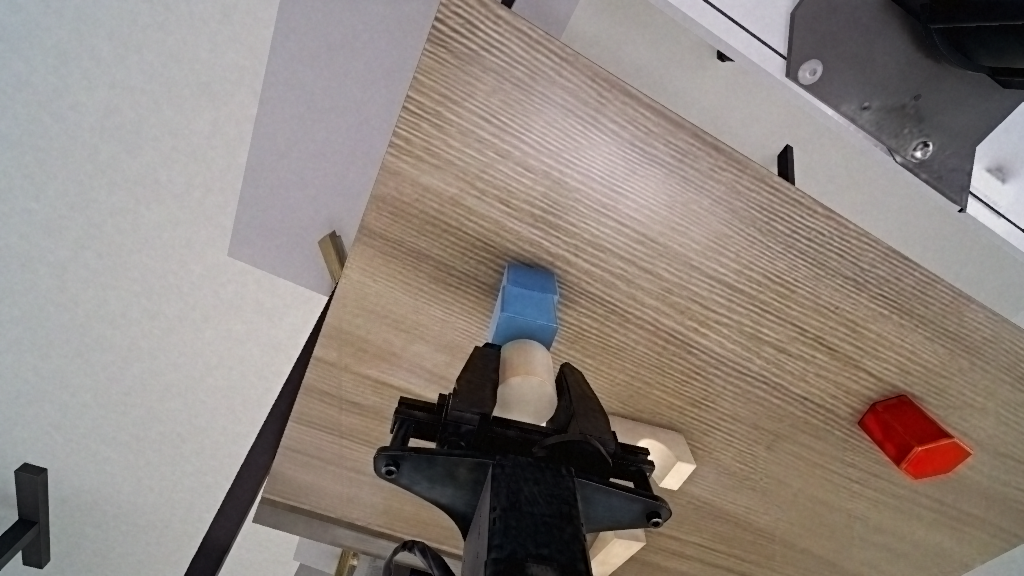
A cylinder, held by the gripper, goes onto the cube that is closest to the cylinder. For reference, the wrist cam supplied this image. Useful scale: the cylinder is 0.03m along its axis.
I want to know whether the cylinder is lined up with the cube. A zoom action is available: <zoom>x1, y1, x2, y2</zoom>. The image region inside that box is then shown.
<zoom>440, 280, 610, 450</zoom>
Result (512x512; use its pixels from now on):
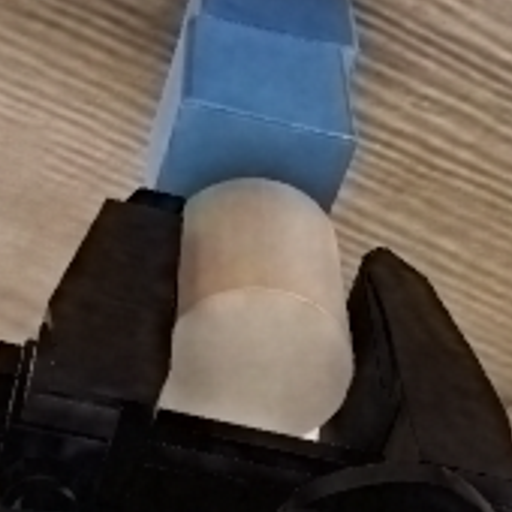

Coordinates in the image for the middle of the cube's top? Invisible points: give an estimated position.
(247, 191)

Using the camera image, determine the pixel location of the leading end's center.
(249, 251)

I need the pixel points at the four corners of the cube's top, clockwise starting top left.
(182, 97), (362, 141), (306, 276), (137, 238)

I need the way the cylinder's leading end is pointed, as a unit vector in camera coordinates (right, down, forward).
[0.00, -0.42, 0.91]

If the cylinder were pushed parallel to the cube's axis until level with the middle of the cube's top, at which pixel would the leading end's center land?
(249, 244)

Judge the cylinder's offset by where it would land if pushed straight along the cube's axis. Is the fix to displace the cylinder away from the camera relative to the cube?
No

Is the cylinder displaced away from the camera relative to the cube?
Yes

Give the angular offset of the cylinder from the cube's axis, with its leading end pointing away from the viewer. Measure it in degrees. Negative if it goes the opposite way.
4

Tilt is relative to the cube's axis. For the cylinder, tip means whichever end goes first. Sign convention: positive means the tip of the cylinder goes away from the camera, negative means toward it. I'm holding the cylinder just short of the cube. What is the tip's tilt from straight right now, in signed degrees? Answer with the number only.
4

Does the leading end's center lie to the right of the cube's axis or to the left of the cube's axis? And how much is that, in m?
0.0002 m right
